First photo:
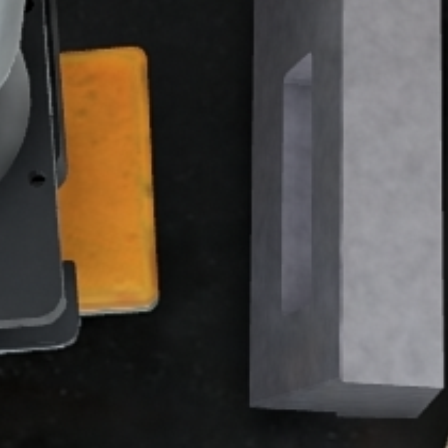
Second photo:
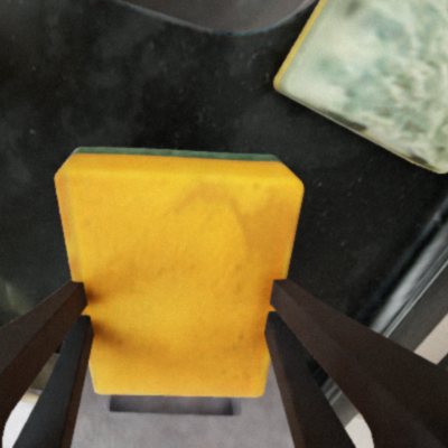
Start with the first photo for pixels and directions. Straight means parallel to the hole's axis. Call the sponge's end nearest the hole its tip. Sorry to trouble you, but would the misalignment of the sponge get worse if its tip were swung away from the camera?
No
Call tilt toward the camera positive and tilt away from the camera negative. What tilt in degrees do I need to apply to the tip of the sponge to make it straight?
-14.5°
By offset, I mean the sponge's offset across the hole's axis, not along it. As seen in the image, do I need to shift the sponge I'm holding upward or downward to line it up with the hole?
upward
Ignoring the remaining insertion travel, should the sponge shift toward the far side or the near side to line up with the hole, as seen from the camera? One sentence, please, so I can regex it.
It should shift toward the far side.
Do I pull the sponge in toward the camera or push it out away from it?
Push it out away from the camera, 4.7 mm.
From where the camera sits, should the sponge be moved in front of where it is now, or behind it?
behind
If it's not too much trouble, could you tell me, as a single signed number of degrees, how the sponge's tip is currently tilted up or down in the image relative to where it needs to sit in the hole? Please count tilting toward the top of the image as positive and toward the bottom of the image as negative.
+8.2°
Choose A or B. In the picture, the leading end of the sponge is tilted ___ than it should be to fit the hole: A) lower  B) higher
B
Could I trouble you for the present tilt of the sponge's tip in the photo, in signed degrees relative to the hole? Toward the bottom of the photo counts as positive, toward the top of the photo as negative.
-8.2°
